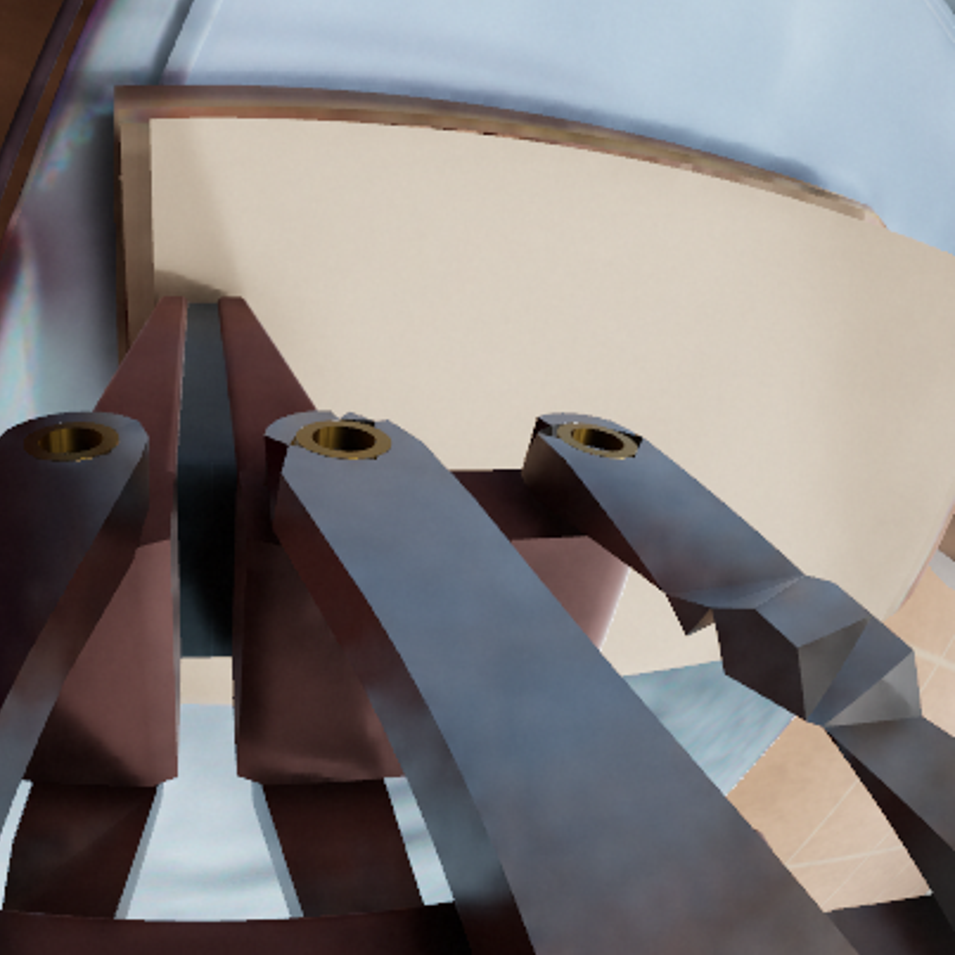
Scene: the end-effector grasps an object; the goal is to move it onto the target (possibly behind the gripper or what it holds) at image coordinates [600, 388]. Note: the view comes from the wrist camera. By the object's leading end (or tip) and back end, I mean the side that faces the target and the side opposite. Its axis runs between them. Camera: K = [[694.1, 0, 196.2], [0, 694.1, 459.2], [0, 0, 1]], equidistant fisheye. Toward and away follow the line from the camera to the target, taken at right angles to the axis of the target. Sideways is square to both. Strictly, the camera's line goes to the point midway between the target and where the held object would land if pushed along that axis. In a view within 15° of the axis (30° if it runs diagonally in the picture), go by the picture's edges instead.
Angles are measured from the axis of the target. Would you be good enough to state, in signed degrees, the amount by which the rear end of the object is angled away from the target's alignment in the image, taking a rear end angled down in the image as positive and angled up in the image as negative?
+7.7°

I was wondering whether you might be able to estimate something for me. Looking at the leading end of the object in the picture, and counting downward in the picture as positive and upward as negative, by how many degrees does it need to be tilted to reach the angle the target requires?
+7.7°

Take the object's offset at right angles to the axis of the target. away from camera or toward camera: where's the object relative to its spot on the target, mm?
away from camera, 19.3 mm
